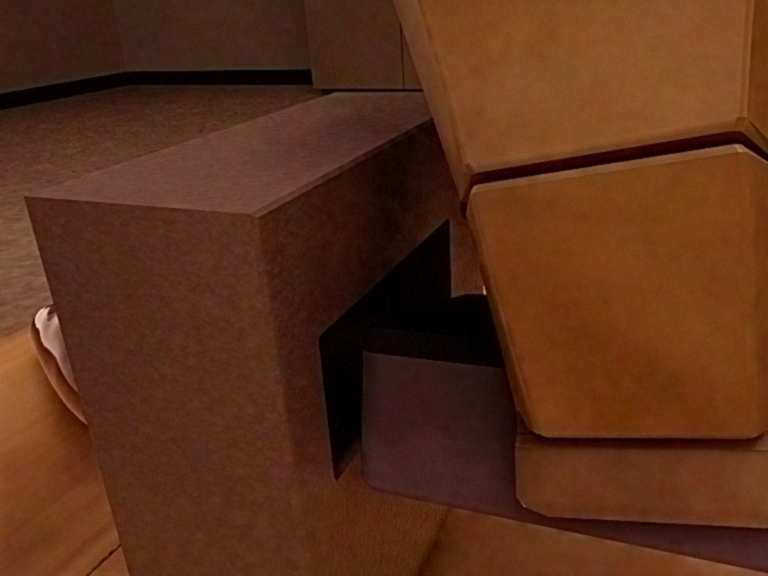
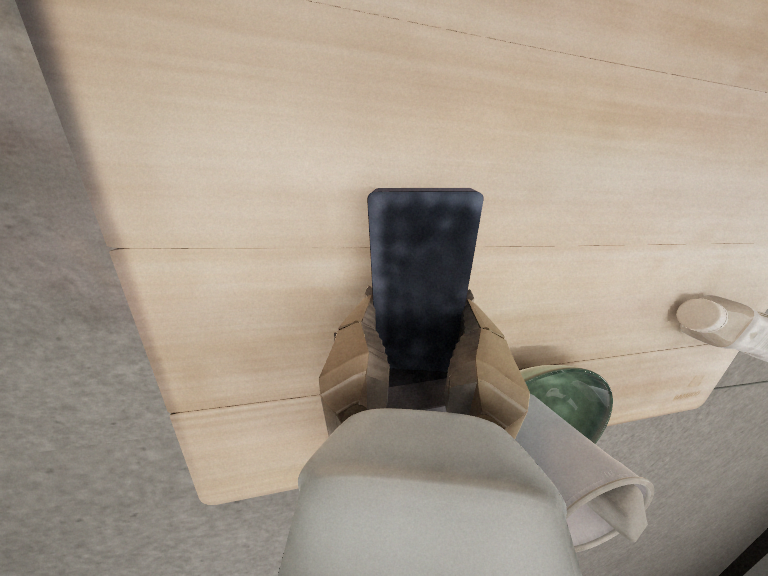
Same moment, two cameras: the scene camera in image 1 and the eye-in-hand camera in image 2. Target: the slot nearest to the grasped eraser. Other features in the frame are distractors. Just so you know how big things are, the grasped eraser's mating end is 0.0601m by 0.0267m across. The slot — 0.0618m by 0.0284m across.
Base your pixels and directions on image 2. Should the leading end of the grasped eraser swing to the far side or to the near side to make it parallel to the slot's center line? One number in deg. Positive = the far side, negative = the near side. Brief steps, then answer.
Leading end at (414, 359)
50 mm back along its center line: (417, 304)
If it were straight, that would be at (418, 303)
The difference has a component of 1.4 px to the near side
At about 0.61 px/mm, that's 1.4 / 0.61 = 2.3 mm
Its rear end leans asin(2.3 / 50) = 3° that way, so its leading end points to the far side
Answer: -3
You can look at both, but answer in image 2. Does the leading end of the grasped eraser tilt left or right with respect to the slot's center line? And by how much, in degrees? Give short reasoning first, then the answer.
Leading end at (414, 359)
50 mm back along its center line: (417, 304)
If it were straight, that would be at (418, 303)
The difference has a component of 0.8 px left
At about 1.38 px/mm, that's 0.8 / 1.38 = 0.6 mm
Its rear end leans asin(0.6 / 50) = 1° that way, so its leading end points right
Answer: 1° right
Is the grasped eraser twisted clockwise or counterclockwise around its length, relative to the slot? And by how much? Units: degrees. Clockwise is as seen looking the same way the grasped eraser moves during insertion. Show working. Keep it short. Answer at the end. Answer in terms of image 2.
Across its leading end, its midline runs from (380, 357) to (449, 361)
Matched to the slot, that would run from (380, 364) to (446, 354)
So it's rolled about 18° clockwise
Answer: 18° clockwise
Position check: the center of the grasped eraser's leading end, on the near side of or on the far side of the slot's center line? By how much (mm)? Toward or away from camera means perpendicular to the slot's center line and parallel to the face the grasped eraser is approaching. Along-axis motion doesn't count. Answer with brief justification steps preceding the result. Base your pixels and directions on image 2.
Image 2: leading end at (414, 359), slot at (414, 369)
Image 1: leading end at (416, 372), slot at (400, 331)
Let g be the gap along the axis, d the offset away from image 2's camera, and s the offset to the right in image 2
s ≈ -0.3 mm
In image 2 it looks 8.2 mm out along the axis: 0.77 g + 0.64 d = 8.2
In image 1 it looks 7.7 mm across the axis (down is positive): 0.99 d + 0.14 s = 7.7
Solving: g = 4.1 mm, d = 7.8 mm
Answer: 7.8 mm to the far side
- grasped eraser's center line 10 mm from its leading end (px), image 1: (464, 378)
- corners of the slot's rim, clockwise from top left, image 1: (318, 337), (449, 217), (452, 327), (334, 483)
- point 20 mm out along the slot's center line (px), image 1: (497, 345)
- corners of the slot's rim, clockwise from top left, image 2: (372, 363), (443, 353), (458, 376), (379, 388)
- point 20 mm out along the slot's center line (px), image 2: (415, 348)
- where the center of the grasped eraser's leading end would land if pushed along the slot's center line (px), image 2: (414, 363)
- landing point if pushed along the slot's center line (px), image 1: (397, 369)
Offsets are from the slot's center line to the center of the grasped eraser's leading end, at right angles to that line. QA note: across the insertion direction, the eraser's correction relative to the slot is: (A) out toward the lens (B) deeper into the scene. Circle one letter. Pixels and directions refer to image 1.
A
